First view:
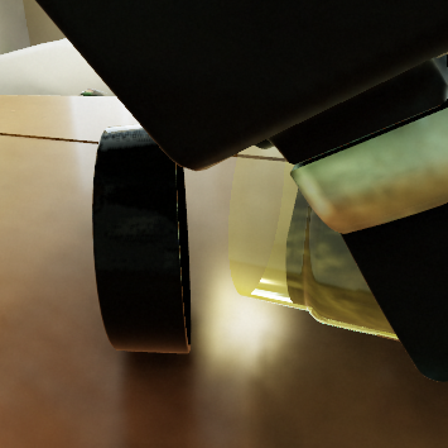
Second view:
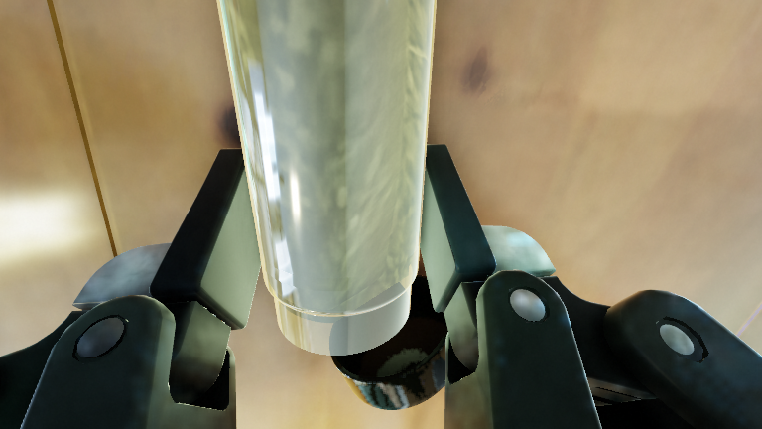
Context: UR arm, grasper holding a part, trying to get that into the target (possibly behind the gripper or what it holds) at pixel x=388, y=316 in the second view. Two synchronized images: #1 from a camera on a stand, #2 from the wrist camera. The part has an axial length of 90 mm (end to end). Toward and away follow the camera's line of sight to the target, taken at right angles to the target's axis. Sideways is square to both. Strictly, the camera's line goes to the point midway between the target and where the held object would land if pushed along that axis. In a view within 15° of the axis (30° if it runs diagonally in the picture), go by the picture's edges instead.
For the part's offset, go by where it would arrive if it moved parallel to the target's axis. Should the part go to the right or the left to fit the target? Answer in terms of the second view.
It should go to the right.
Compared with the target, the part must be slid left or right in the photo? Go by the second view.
Right
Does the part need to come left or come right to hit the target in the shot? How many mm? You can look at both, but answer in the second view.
Right, 9.8 mm
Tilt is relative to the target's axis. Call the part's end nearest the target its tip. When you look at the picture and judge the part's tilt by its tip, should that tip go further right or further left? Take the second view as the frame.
The tip should go further right.
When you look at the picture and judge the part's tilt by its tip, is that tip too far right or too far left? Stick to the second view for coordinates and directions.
The tip is too far left.
